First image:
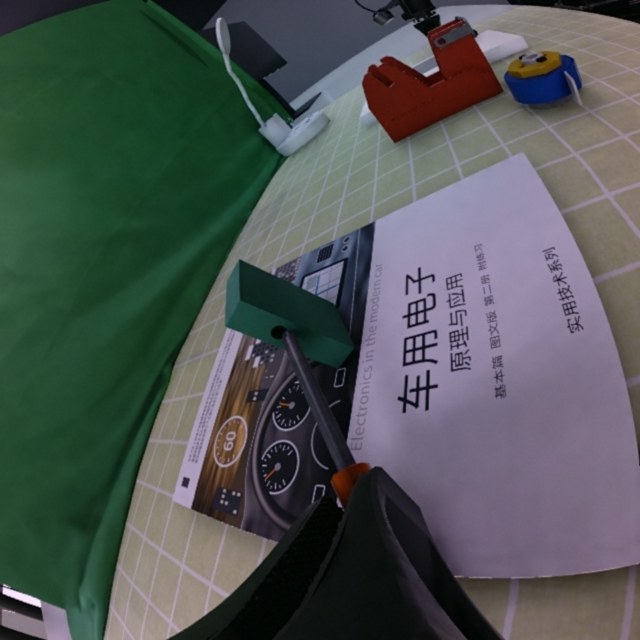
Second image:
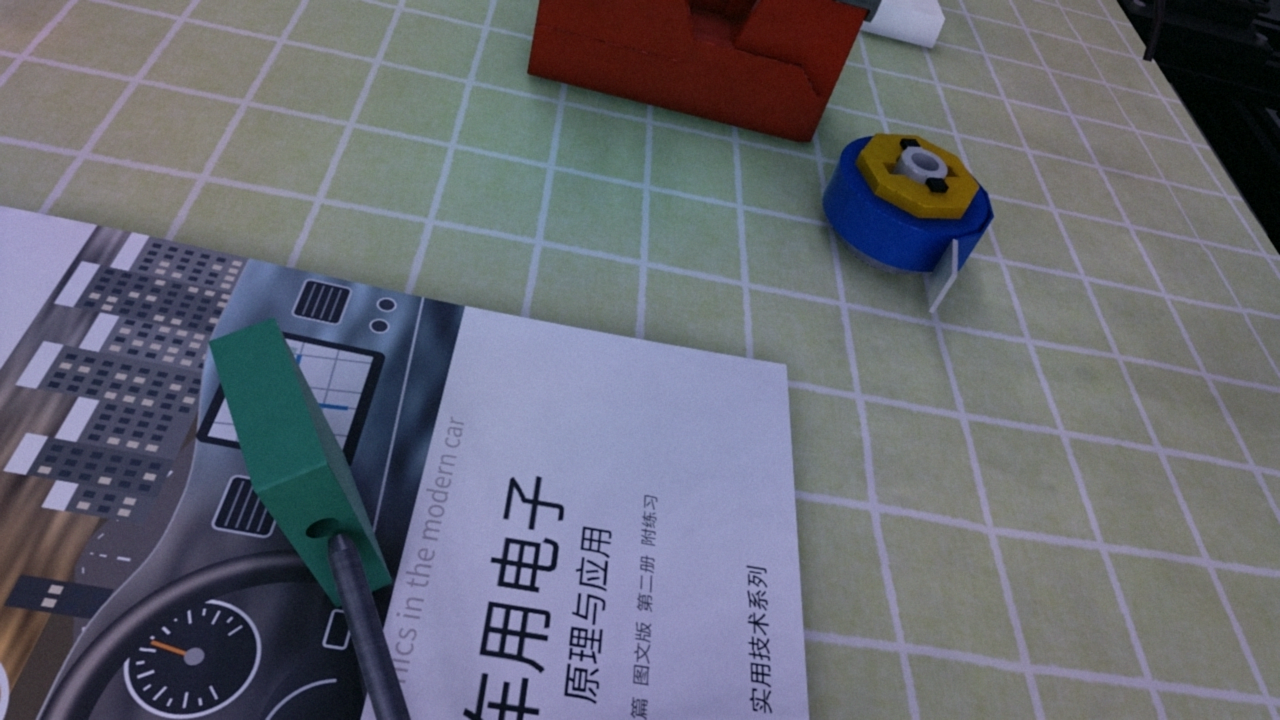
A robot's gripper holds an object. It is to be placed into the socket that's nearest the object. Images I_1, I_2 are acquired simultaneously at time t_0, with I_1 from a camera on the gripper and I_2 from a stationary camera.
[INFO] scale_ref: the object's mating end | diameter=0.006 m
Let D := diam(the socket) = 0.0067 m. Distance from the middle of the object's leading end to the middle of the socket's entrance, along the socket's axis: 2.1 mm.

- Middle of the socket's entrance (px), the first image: (279, 332)
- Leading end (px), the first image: (286, 334)
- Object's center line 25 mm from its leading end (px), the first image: (308, 383)
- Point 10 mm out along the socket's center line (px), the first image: (282, 348)
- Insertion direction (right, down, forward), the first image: [-0.22, -0.56, 0.80]
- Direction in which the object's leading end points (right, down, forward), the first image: [-0.37, -0.67, 0.65]
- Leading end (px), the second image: (337, 537)
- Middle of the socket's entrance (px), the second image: (322, 528)
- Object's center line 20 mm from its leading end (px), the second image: (366, 632)
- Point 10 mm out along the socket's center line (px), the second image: (337, 569)
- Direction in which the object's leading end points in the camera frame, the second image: [-0.39, -0.86, 0.34]
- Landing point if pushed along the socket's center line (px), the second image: (334, 529)
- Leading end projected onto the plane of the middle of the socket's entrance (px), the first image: (286, 331)
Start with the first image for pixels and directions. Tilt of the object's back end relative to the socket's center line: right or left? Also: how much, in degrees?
8 deg right
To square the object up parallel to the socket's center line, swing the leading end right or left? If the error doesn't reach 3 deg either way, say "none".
Right
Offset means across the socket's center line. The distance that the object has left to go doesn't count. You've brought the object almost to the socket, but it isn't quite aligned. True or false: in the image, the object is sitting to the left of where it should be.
False
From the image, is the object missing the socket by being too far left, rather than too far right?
No
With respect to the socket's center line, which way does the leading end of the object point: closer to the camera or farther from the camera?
Closer
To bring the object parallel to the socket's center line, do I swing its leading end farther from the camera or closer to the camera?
Farther
